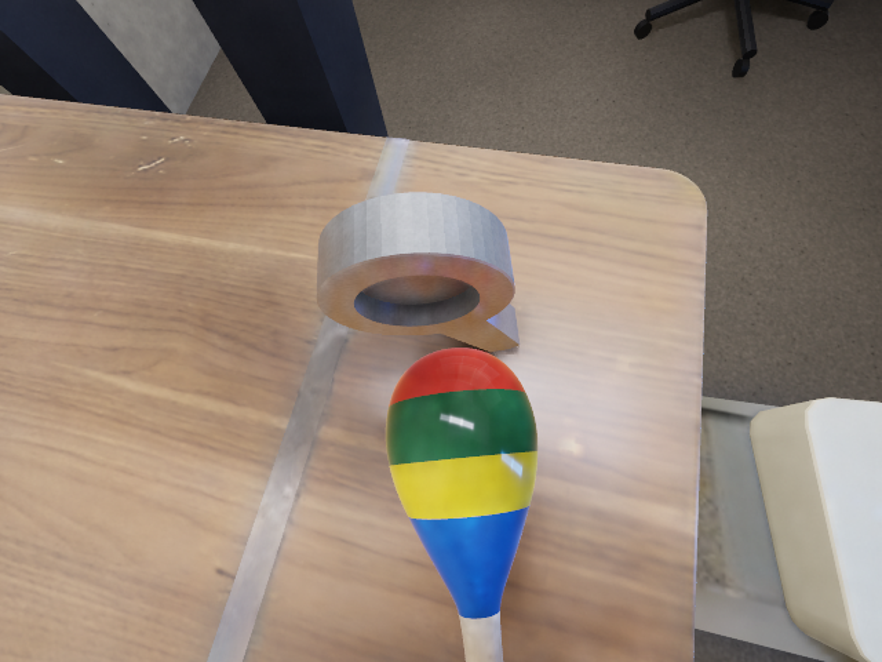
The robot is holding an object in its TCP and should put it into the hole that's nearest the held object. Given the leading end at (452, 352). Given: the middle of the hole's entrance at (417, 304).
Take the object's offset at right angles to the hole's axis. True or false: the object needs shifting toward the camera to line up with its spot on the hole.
True
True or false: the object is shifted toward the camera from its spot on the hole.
False
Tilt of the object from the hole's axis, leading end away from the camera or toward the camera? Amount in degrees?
toward, 0.8°
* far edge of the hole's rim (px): (421, 326)
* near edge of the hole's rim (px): (412, 275)
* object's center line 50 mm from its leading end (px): (465, 483)
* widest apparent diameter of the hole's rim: 126 px
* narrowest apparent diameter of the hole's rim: 51 px
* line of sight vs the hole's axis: 66.6°
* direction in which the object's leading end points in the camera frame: [-0.09, -0.94, 0.32]
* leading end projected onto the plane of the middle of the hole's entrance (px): (448, 306)
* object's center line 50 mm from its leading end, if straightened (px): (463, 484)
